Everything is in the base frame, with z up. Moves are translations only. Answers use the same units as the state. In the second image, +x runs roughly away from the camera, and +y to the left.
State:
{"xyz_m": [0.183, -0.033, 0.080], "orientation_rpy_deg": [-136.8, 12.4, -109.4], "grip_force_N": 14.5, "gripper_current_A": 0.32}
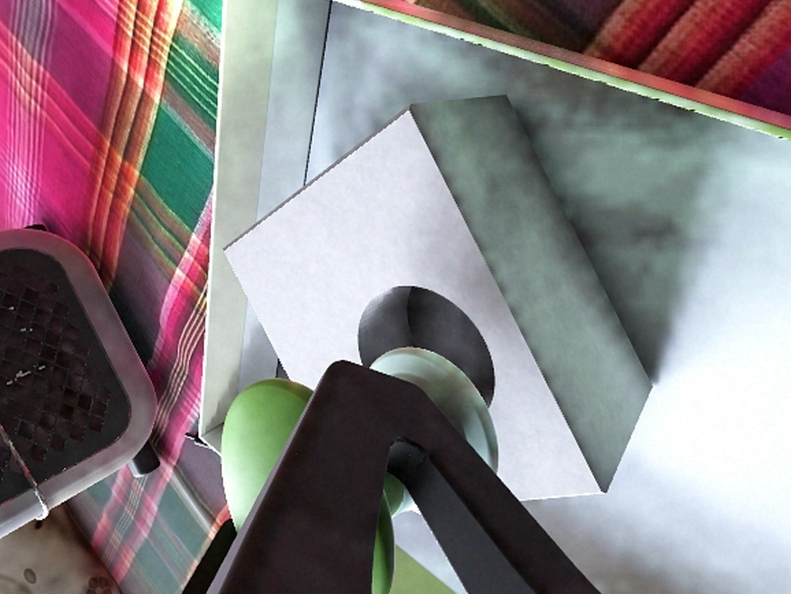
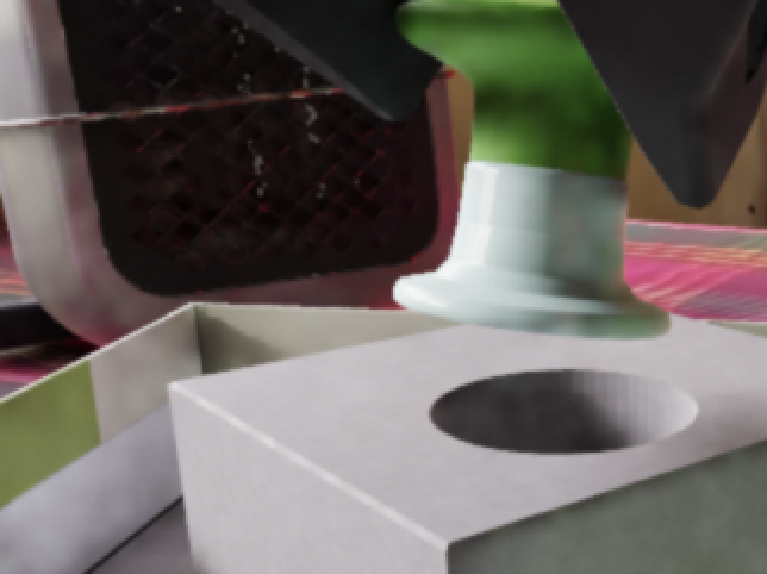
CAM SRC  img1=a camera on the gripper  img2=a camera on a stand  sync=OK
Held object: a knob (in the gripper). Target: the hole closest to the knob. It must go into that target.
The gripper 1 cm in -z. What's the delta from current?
[0.000, 0.000, -0.010]

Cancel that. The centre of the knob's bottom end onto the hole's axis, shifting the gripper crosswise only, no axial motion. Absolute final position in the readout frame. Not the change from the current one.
[0.193, -0.035, 0.080]
